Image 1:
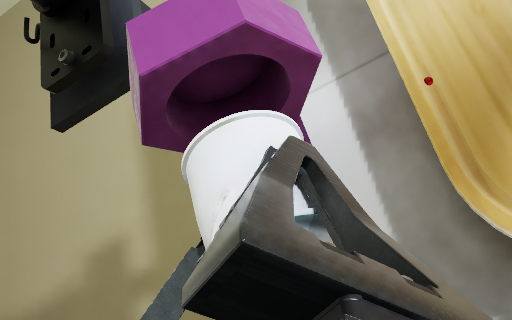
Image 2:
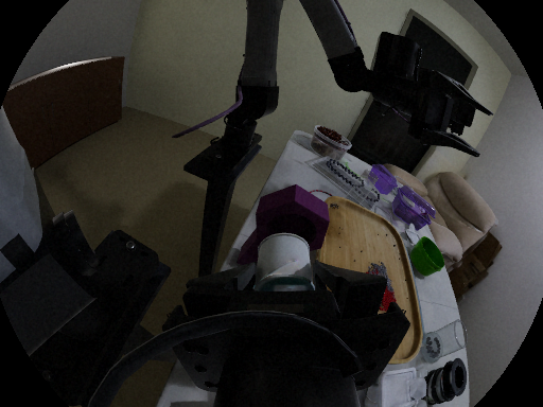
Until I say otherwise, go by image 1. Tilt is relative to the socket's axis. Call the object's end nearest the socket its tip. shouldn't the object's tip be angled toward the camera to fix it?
yes
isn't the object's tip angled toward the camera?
no
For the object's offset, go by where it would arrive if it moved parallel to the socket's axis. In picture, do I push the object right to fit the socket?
Yes
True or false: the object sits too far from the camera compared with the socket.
True
